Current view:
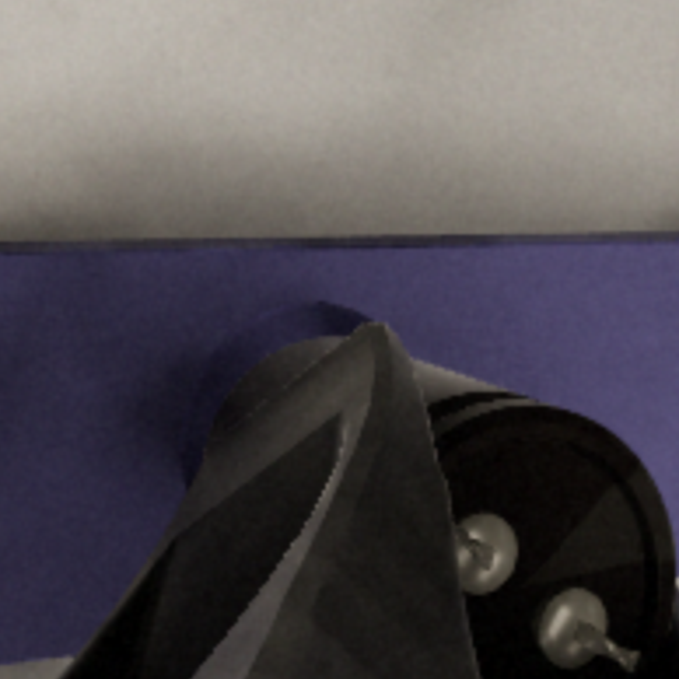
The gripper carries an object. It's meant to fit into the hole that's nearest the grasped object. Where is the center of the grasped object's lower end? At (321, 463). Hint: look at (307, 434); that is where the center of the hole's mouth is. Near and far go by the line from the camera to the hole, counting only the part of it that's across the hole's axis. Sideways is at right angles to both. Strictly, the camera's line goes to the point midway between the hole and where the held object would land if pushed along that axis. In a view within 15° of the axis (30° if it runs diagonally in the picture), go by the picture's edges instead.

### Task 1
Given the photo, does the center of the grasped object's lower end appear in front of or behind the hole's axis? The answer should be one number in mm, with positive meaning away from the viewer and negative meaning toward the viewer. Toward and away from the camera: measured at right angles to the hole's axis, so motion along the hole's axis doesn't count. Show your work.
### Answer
Leading end at (321, 463), hole at (307, 434)
Gap along the axis ≈ 15.1 mm
Pushed straight in, it lands at (278, 439)
Its miss has a component of 24.2 px toward the viewer
Scale that way ≈ 7.55 px/mm
Offset = 24.2 / 7.55 = 3.2 mm
=> -3.2
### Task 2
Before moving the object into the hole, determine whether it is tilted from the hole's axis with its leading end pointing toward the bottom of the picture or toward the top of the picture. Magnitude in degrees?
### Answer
Up, 1 degree
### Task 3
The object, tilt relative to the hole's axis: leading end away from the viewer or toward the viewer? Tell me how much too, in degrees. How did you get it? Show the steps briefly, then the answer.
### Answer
If it were straight, the object would be seen about 24° from end-on
It's seen about 23° from end-on
Its tail end leans 24 - 23 = 1° toward the viewer, so its leading end points away from the viewer
=> Away, 1 degree
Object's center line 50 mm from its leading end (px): (534, 594)
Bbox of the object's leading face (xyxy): [198, 335, 437, 594]
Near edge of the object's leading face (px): (215, 406)
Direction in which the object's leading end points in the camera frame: [-0.36, 0.08, 0.93]
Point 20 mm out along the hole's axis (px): (370, 467)
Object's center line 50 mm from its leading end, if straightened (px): (548, 591)
